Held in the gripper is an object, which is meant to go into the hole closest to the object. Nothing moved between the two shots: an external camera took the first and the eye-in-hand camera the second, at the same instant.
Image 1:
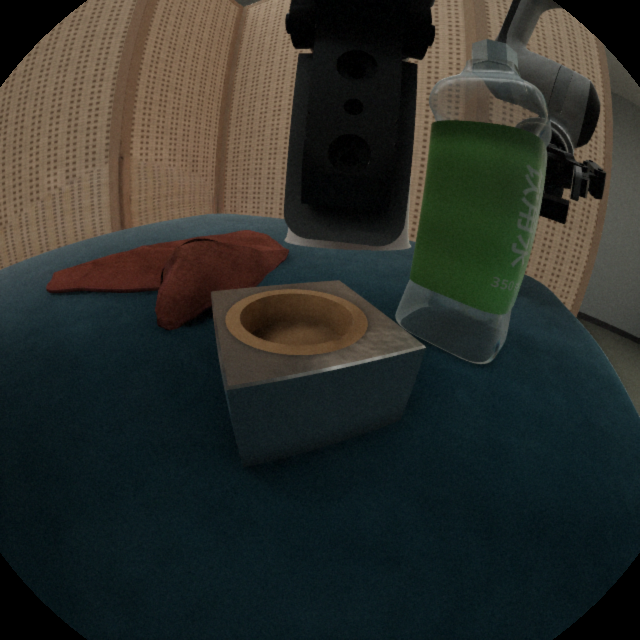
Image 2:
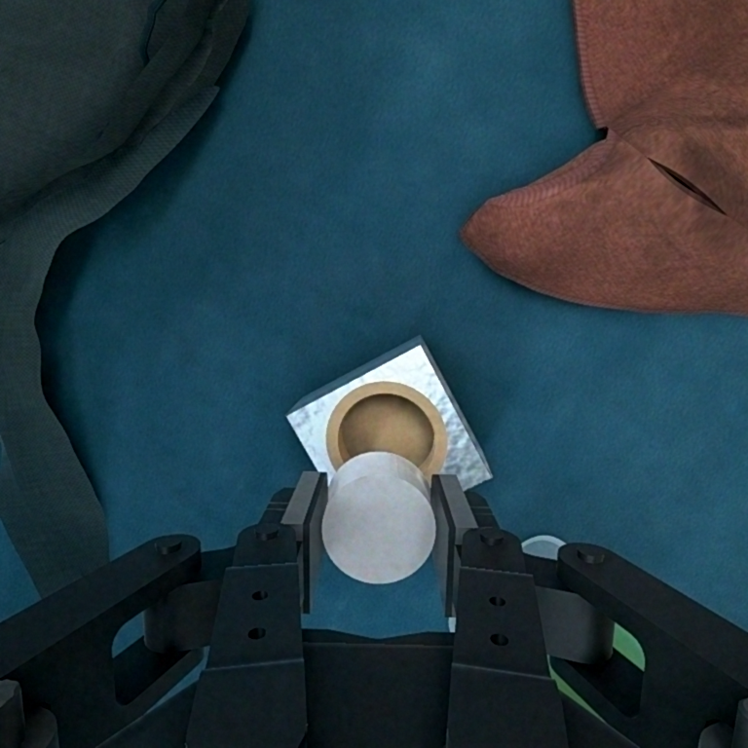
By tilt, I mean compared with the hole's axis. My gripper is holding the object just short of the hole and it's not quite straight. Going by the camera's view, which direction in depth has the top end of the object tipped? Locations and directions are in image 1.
Away from the camera
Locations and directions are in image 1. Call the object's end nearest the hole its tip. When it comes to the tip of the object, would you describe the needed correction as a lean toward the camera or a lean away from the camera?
Away
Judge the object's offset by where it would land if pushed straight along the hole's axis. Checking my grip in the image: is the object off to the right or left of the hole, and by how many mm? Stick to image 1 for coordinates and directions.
Right, 12.4 mm
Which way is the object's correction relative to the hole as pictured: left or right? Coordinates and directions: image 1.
Left
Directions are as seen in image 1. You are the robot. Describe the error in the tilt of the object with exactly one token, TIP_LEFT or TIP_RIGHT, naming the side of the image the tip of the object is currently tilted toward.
TIP_RIGHT
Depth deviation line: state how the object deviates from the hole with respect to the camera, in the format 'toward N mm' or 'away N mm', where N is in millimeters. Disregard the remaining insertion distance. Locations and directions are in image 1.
toward 1.4 mm
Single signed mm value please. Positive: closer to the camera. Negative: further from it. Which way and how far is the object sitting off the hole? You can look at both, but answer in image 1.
1.4
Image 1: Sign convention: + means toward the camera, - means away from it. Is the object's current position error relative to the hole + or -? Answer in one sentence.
The error is +.
